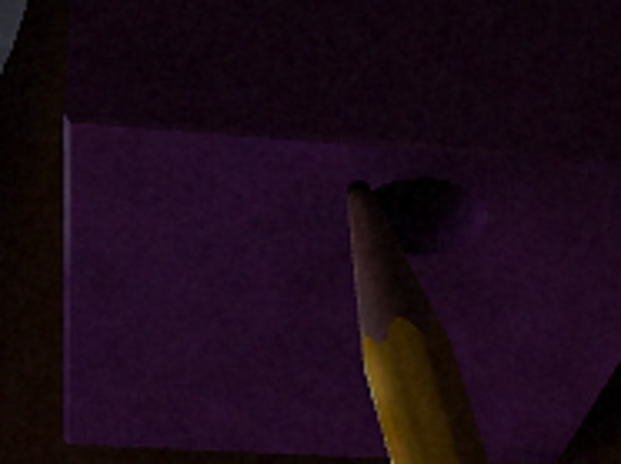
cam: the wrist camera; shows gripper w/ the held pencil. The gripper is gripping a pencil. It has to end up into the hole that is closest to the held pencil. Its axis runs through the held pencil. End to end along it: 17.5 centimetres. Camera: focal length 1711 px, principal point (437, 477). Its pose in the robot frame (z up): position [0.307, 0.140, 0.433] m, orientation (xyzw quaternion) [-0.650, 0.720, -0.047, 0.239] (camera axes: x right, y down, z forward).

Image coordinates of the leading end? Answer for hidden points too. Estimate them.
(356, 183)
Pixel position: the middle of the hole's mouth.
(419, 218)
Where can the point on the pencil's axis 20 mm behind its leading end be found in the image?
(414, 386)
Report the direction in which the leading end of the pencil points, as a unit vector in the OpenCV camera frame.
[-0.24, -0.87, 0.43]
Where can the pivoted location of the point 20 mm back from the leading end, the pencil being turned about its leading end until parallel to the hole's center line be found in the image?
(362, 399)
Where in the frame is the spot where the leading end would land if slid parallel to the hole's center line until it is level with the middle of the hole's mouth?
(356, 164)
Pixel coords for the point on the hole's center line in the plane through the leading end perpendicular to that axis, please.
(420, 236)
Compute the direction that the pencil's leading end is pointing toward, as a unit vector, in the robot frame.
[0.98, 0.21, 0.01]
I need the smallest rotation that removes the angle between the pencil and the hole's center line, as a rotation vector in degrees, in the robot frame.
[0, 1, -12]
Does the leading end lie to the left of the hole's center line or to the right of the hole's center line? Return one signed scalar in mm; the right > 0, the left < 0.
-5.2
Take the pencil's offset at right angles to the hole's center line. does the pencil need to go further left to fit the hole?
no
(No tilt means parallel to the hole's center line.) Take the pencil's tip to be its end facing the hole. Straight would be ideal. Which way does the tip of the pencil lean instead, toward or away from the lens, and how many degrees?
Away from the lens, 3°
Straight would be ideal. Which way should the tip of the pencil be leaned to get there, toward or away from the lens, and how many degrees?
Toward the lens, 3°
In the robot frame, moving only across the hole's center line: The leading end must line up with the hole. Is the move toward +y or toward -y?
-y
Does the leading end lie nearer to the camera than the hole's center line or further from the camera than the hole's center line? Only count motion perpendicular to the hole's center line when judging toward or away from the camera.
nearer
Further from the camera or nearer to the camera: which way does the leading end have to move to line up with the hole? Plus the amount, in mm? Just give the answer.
further, 8.5 mm
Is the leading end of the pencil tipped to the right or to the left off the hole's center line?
left
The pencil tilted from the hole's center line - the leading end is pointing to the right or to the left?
left
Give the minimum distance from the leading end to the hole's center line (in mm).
10.0 mm
